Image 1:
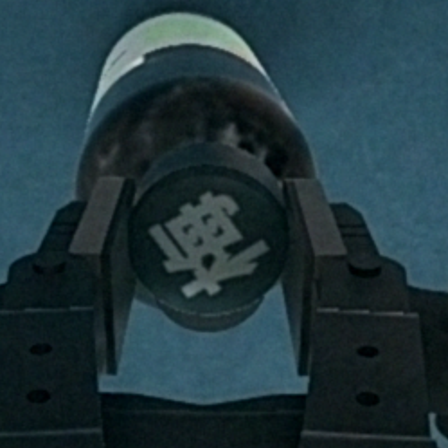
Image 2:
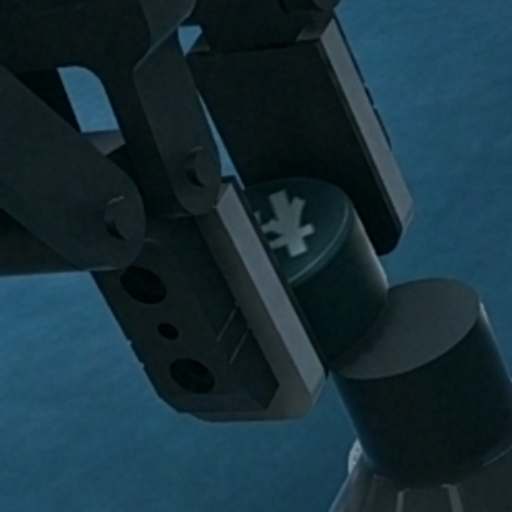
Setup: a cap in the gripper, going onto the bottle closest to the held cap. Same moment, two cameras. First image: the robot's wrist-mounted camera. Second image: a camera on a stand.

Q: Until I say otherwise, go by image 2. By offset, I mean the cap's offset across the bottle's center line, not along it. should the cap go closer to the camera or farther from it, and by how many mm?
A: closer to the camera, 9.2 mm

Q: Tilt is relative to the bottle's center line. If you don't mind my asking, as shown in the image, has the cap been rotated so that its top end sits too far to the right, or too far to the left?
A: Its top end sits 2° too far to the left.

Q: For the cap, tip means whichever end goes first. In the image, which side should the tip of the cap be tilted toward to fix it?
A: Left

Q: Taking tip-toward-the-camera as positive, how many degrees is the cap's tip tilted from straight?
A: -4 degrees

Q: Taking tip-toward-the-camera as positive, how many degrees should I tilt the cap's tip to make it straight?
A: 4 degrees

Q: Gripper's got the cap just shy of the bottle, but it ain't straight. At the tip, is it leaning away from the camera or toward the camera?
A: Away

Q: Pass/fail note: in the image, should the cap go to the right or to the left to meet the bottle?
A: To the right

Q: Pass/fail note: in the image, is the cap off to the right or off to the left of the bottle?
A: Off to the left

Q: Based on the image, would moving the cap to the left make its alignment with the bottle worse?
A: Yes
